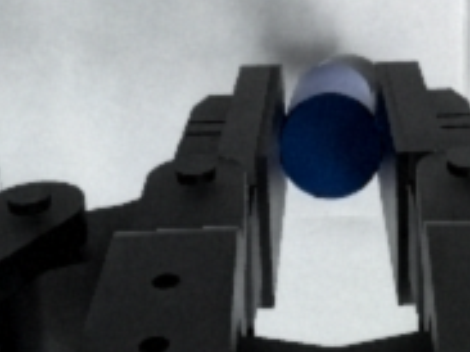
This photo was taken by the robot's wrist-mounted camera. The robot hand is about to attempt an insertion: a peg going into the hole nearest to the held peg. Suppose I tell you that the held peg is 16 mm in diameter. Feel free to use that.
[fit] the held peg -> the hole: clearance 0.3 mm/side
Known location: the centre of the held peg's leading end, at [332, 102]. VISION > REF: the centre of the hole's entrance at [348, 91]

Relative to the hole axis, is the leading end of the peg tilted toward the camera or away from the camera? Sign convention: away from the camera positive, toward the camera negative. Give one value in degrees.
22.1
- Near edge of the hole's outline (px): [355, 55]
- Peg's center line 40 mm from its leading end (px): [331, 136]
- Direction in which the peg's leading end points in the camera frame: [0.01, 0.03, 1.00]
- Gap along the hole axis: 8.1 mm
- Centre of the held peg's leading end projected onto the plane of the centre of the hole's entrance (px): [336, 83]
